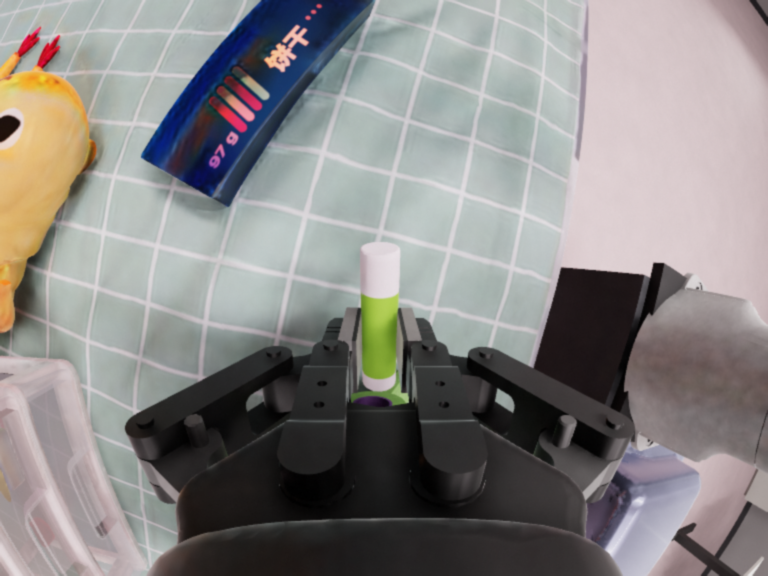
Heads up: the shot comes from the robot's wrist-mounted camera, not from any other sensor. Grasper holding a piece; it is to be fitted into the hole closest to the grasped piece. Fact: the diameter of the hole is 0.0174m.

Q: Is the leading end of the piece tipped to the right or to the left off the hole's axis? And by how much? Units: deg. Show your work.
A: Leading end at (379, 381)
50 mm back along its center line: (379, 291)
If it were straight, that would be at (379, 281)
The difference has a component of 0.1 px to the left
At about 2.23 px/mm, that's 0.1 / 2.23 = 0.0 mm
Its back end leans asin(0.0 / 50) = 0° that way
Answer: 0 deg
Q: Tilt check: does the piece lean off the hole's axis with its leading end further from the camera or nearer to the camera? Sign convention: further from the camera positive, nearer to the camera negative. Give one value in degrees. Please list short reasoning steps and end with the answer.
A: If it were straight, the piece would be seen about 69° from end-on
It's seen about 49° from end-on
Its back end leans 69 - 49 = 20° nearer to the camera, so its leading end points further from the camera
Answer: 20
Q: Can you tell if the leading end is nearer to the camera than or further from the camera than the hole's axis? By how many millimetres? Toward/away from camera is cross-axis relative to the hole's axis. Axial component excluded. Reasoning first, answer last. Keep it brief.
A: Leading end at (379, 381), hole at (372, 403)
Gap along the axis ≈ 11.5 mm
Pushed straight in, it lands at (378, 402)
Its miss has a component of 1.4 px further from the camera
Scale that way ≈ 0.8 px/mm
Offset = 1.4 / 0.8 = 1.7 mm
Answer: further, 1.7 mm
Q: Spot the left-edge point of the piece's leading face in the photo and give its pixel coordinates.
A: (362, 381)
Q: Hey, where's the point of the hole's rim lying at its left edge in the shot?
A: (354, 403)
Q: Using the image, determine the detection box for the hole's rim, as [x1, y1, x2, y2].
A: [354, 396, 389, 410]
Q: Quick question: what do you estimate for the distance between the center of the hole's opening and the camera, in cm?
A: 18.2 cm
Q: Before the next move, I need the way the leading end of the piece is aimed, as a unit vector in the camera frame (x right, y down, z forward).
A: [-0.01, 0.90, 0.44]
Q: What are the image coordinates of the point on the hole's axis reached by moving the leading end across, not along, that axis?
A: (372, 382)
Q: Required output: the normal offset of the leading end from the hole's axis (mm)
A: 3.8 mm
